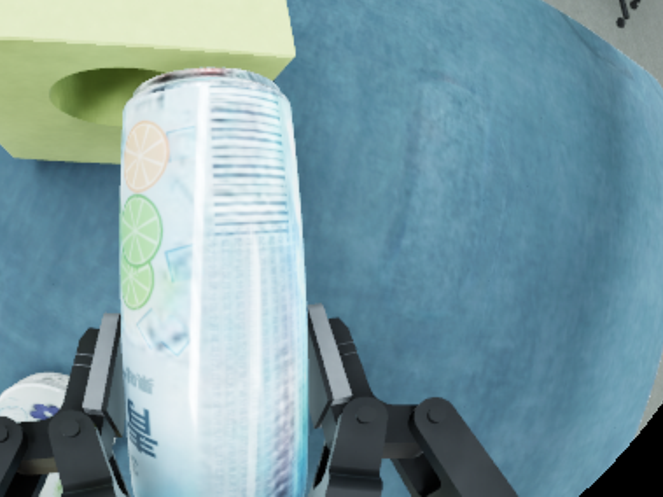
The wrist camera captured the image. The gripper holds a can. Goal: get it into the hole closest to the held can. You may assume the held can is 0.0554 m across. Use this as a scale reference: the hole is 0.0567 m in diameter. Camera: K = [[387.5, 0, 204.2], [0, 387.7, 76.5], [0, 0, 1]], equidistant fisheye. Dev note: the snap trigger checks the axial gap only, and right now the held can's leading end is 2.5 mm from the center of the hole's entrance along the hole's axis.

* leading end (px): (206, 98)
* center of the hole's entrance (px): (126, 102)
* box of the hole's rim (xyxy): [49, 67, 205, 126]
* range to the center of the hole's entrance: 14.1 cm
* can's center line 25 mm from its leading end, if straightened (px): (210, 171)
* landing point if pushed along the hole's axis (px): (206, 91)
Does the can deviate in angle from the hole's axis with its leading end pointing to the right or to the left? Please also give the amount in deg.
1 degree right
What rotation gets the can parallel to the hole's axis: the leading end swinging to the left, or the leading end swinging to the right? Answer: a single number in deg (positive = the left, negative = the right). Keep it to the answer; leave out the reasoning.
1
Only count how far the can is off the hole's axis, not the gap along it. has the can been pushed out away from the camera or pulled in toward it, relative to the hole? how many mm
pulled in toward the camera, 10 mm
